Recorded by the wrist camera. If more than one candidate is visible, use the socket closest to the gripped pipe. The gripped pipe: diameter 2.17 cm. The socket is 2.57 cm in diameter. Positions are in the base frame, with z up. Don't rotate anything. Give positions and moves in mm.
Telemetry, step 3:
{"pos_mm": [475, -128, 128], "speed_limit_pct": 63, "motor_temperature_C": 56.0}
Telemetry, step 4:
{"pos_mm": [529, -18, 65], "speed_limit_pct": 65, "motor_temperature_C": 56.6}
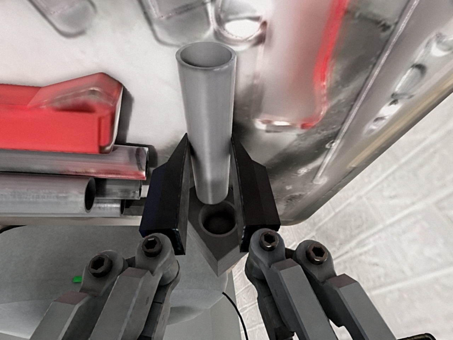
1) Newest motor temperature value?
56.6 C
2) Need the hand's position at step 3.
[475, -128, 128]
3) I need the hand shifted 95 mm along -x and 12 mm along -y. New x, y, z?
[434, -30, 65]
